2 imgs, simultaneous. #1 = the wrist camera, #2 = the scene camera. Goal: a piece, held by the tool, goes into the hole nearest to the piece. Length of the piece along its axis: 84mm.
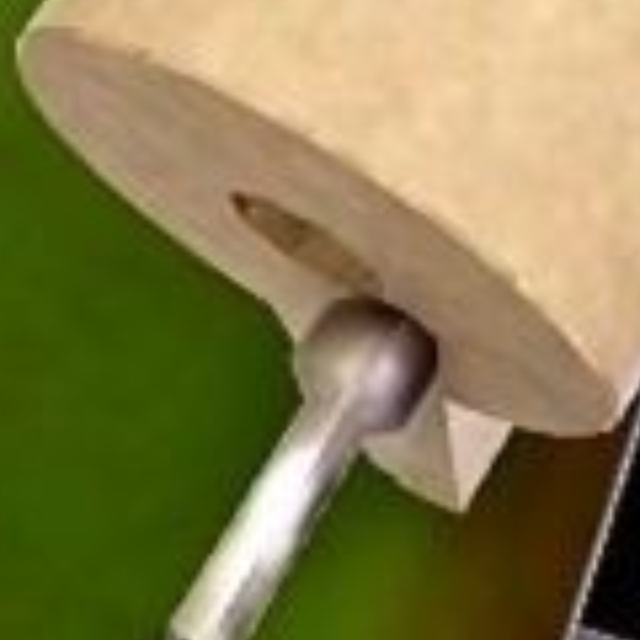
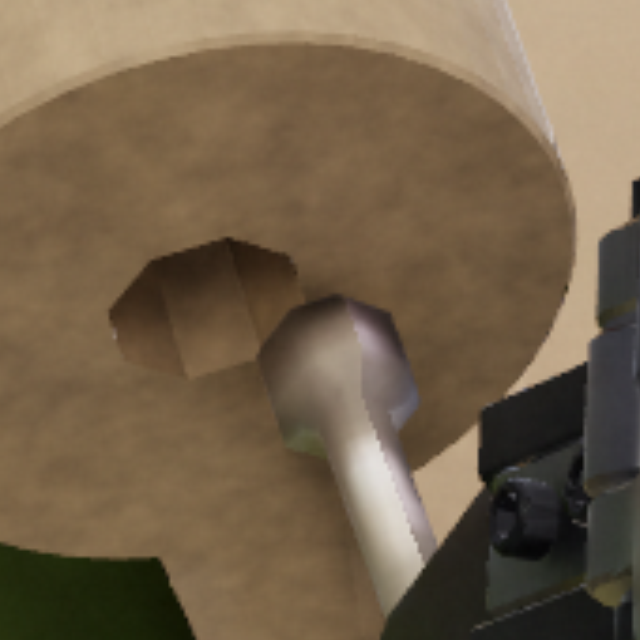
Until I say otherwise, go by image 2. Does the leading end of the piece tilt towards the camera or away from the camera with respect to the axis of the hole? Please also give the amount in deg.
away, 4 deg
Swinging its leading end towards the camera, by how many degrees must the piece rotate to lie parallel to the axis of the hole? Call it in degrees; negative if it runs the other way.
4
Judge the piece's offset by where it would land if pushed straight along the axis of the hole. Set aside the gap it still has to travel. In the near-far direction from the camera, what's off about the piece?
It's too far from the camera.
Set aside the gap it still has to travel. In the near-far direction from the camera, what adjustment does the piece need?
Move it nearer the camera.
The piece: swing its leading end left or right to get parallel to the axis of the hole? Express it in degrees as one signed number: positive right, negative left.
2
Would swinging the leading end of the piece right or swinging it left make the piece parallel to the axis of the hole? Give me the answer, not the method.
right
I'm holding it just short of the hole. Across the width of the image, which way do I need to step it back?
To the left.
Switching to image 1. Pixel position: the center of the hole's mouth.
(307, 245)
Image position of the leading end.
(392, 323)
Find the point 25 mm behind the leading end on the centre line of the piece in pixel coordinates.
(230, 594)
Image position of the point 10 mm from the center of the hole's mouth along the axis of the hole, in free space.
(240, 351)
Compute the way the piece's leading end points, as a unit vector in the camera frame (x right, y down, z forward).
[0.49, -0.78, 0.40]
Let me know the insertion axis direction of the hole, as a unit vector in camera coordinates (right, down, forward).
[0.51, -0.79, 0.33]
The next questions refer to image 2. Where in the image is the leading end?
(323, 339)
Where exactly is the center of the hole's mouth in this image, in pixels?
(207, 308)
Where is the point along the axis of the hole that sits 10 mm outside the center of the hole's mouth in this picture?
(237, 410)
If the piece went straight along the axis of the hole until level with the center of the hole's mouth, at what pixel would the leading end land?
(321, 331)
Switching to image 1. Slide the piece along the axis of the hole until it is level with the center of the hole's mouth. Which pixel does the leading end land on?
(397, 314)
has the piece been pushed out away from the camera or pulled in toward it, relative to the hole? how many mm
pushed out away from the camera, 3.6 mm
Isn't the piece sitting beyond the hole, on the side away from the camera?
Yes
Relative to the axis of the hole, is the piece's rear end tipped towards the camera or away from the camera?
towards
